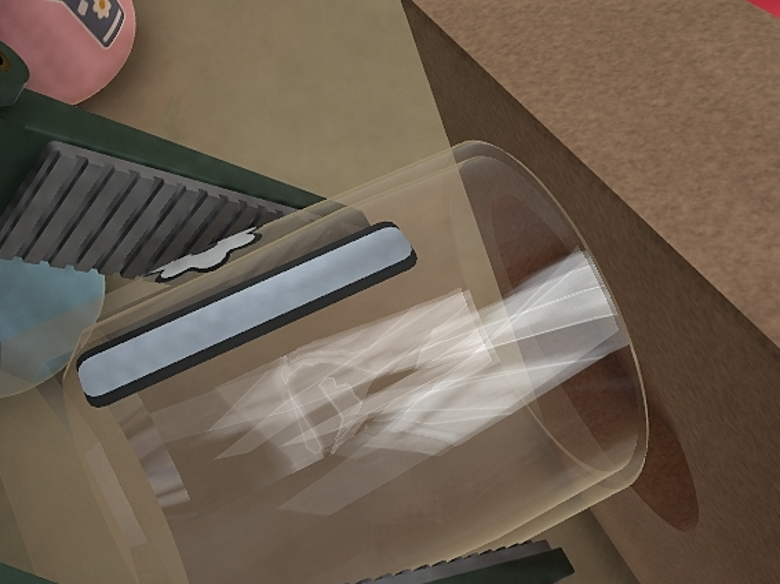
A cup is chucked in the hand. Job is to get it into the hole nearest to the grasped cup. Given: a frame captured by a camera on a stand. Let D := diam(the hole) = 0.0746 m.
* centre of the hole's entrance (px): (584, 362)
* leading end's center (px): (534, 317)
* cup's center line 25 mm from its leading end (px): (415, 373)
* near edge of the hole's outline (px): (632, 345)
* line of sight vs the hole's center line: 78°
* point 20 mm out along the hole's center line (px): (496, 410)
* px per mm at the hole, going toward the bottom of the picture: 5.1
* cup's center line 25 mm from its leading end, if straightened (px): (416, 382)
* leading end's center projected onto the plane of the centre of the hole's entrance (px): (564, 301)
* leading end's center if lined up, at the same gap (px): (556, 377)

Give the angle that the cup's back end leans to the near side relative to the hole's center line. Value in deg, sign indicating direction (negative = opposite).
10

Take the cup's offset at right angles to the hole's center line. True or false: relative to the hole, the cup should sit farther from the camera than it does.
True
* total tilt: 11°
